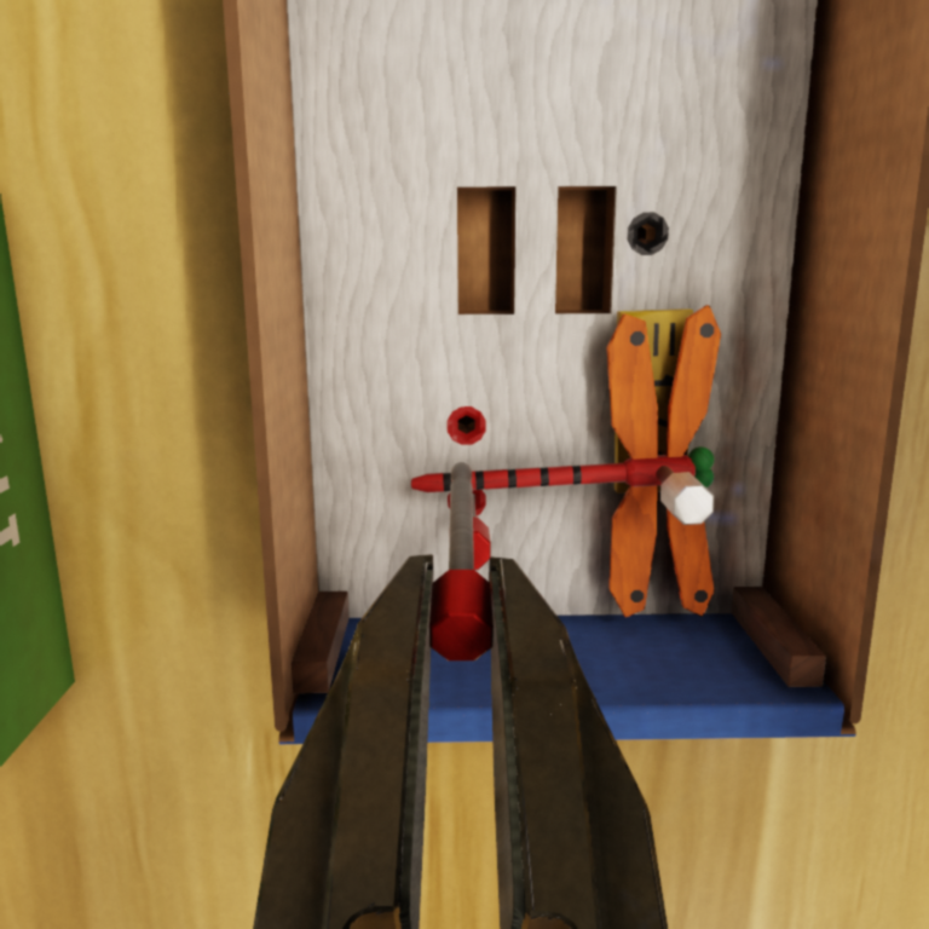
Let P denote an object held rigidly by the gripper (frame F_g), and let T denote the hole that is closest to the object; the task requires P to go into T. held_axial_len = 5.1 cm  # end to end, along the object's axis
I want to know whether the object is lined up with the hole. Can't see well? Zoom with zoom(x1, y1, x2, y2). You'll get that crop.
zoom(370, 380, 600, 610)
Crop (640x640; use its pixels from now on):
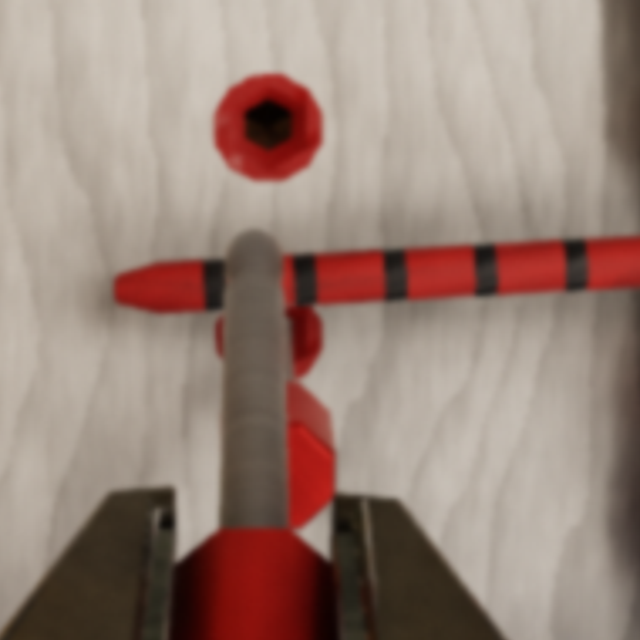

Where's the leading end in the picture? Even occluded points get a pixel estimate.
(254, 237)

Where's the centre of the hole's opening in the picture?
(268, 128)

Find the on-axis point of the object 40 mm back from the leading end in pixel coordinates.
(254, 588)

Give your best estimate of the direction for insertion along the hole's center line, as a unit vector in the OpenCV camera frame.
[-0.02, -0.25, 0.97]

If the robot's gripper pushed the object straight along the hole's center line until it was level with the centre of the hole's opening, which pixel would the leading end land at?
(247, 96)

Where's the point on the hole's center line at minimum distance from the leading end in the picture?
(281, 278)

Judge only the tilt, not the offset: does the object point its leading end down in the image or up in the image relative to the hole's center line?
Up

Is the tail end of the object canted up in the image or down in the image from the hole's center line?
Down

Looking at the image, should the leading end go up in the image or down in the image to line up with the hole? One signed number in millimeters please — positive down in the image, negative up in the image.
3.0

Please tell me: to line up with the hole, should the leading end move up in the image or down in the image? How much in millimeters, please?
Down, 3.0 mm

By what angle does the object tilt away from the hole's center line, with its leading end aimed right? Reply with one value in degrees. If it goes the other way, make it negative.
1
